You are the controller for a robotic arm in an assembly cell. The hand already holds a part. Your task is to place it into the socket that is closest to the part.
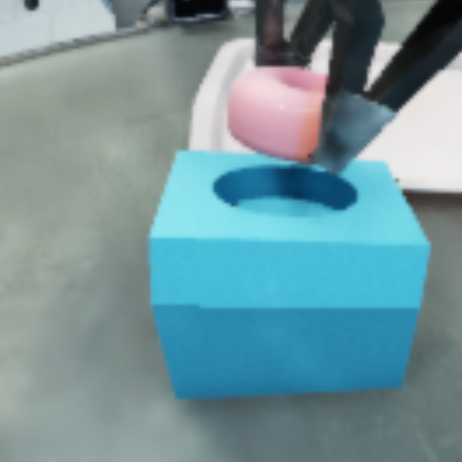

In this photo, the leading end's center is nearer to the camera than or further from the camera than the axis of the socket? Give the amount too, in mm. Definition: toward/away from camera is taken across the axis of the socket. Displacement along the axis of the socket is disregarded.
Hard to tell from this view: somewhere between 4.0 mm nearer and 14.0 mm further. A closer look or another angle would help.
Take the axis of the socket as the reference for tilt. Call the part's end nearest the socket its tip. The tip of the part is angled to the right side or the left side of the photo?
It is angled to the left side.
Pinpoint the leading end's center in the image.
[292, 143]
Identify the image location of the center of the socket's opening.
[285, 188]
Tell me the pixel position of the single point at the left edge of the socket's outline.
[212, 184]
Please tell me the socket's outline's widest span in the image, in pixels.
147 px
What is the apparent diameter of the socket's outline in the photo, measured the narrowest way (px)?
51 px
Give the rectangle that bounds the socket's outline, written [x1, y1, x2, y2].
[212, 165, 358, 216]
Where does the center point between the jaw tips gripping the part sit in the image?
[295, 140]
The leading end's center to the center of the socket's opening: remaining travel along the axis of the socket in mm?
20.0 mm
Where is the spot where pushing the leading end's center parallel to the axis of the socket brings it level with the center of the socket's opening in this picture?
[287, 188]
